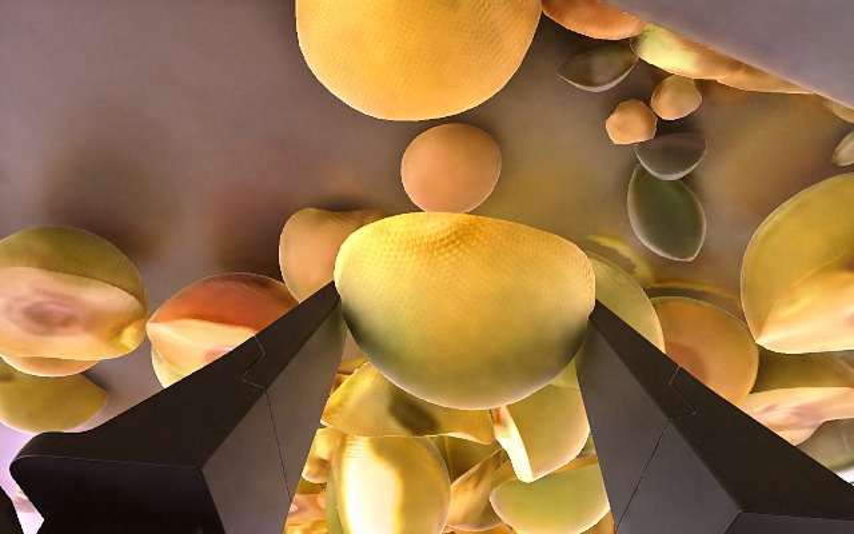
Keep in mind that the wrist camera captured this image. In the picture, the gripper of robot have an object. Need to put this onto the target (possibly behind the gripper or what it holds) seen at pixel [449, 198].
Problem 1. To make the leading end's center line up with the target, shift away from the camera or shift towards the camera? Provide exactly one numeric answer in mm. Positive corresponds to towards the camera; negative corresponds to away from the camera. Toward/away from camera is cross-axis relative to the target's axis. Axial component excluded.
-6.2
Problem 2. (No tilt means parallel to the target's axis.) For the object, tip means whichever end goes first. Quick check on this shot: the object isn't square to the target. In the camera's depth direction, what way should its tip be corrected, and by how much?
Away from the camera, 3.9°
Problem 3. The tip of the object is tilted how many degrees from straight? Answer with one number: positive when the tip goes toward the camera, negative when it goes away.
+3.9°
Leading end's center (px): [461, 281]
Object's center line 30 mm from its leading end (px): [457, 394]
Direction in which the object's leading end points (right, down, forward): [0.07, -0.83, 0.55]
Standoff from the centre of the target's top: 34.7 mm
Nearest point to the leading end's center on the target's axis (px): [444, 294]
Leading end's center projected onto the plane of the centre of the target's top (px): [464, 184]
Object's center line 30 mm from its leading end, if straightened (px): [459, 390]
